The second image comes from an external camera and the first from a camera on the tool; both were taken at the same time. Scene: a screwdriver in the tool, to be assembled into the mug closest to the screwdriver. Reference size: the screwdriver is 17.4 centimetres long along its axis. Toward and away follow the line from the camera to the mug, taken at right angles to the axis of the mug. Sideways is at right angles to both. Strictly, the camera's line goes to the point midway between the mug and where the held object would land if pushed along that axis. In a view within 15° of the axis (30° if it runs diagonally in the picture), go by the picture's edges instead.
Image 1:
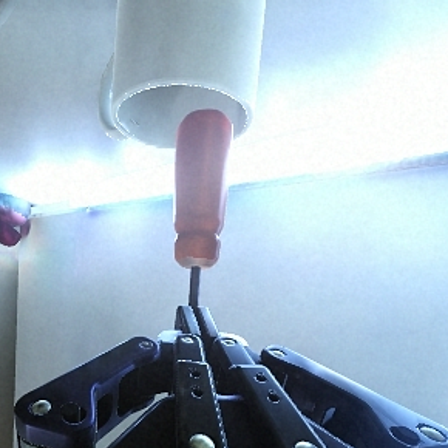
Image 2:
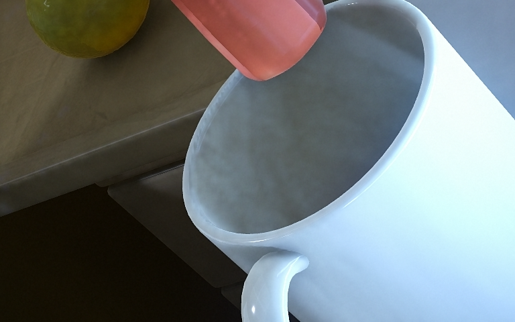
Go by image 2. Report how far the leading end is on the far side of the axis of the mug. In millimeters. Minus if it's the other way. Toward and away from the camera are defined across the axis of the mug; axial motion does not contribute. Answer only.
19.4
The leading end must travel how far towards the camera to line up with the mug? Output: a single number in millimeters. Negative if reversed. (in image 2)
19.4
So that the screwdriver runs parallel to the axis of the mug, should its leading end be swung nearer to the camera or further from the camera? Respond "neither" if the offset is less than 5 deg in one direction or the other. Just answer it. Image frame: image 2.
Further
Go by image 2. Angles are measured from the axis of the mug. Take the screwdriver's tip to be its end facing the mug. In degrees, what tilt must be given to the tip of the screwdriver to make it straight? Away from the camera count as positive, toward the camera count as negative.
+11°
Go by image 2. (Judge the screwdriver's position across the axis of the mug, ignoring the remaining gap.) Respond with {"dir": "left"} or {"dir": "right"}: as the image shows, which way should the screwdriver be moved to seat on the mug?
{"dir": "left"}
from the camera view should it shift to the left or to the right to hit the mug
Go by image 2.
to the left
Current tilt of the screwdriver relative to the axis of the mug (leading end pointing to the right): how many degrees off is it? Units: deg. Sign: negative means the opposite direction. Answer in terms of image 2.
1
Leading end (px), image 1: (204, 125)
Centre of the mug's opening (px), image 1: (180, 124)
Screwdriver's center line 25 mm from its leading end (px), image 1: (202, 164)
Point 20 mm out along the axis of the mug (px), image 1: (177, 155)
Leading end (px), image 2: (291, 44)
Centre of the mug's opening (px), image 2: (302, 113)
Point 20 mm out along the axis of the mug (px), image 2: (262, 72)
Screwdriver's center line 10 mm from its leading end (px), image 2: (268, 22)
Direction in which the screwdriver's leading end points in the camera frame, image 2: [0.66, 0.63, 0.40]
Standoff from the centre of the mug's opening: 7.8 mm
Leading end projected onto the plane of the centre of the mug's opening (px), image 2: (306, 60)
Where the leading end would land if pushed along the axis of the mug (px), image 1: (206, 111)
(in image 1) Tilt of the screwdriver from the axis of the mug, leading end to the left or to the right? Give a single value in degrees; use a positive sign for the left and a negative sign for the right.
1
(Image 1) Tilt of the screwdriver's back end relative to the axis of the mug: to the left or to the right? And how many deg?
Right, 1 deg
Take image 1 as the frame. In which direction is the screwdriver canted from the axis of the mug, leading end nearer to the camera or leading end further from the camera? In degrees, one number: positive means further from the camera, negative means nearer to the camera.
11
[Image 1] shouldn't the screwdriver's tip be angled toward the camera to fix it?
yes
